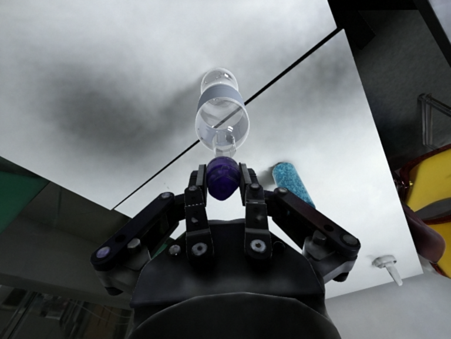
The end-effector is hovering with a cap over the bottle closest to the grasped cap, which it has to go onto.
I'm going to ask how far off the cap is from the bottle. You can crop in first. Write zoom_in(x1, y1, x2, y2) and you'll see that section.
zoom_in(160, 110, 260, 210)
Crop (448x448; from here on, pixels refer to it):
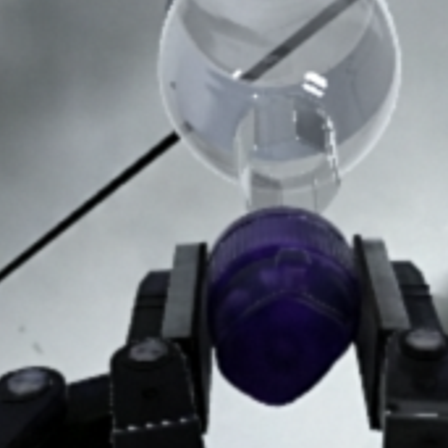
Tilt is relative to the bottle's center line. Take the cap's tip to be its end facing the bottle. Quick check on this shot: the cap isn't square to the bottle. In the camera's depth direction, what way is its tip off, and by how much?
Away from the camera, 11°
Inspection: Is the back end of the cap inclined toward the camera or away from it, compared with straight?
The back end is inclined 11° toward the camera.
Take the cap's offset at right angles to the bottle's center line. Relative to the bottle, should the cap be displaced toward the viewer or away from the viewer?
Away from the viewer
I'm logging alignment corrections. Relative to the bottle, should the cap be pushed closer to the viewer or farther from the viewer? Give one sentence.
It should be pushed farther from the viewer.
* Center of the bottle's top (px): [287, 182]
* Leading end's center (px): [281, 275]
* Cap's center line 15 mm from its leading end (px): [283, 313]
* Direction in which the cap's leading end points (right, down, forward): [-0.04, -0.48, 0.88]
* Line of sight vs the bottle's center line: 34°
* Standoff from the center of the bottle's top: 39 mm
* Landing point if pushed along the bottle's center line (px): [275, 172]
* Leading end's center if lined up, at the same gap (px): [295, 286]
